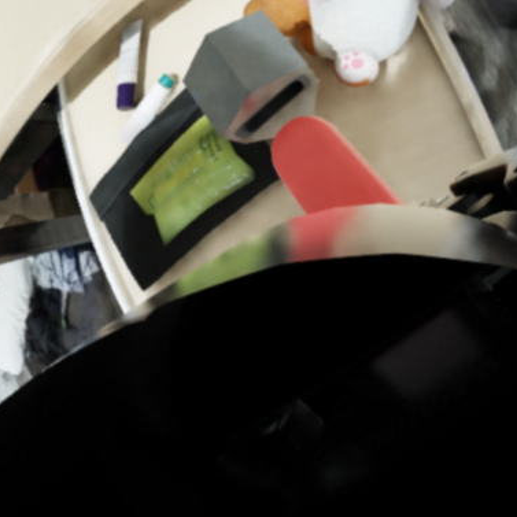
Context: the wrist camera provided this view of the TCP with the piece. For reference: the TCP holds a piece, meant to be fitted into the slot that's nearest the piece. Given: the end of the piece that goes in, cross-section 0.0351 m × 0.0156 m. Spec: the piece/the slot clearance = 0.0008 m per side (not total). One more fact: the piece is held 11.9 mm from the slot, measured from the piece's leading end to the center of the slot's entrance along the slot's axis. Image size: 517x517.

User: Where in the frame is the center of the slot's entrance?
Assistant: [273, 107]

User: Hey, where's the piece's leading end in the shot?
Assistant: [287, 126]

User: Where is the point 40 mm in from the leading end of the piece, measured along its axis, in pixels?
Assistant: [337, 189]

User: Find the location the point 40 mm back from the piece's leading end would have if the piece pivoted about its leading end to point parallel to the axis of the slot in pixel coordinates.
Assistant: [336, 190]

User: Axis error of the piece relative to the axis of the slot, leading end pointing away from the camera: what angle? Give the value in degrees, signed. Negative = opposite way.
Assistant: -1

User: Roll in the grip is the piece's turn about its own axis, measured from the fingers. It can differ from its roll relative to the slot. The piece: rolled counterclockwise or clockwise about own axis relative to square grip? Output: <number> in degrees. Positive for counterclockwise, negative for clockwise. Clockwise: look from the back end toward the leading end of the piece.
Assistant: 14

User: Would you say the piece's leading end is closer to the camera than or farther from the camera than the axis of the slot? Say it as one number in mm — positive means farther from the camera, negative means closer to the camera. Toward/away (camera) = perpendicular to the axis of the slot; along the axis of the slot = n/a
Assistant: 2.5

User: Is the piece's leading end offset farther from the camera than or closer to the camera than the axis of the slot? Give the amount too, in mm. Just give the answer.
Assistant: Farther, 2.5 mm

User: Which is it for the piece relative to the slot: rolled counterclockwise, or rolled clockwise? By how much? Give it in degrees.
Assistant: Counterclockwise, 15 deg

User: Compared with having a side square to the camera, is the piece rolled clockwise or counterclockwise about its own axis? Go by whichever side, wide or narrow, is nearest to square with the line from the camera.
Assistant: Counterclockwise

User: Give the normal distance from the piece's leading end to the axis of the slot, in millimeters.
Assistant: 2.5 mm
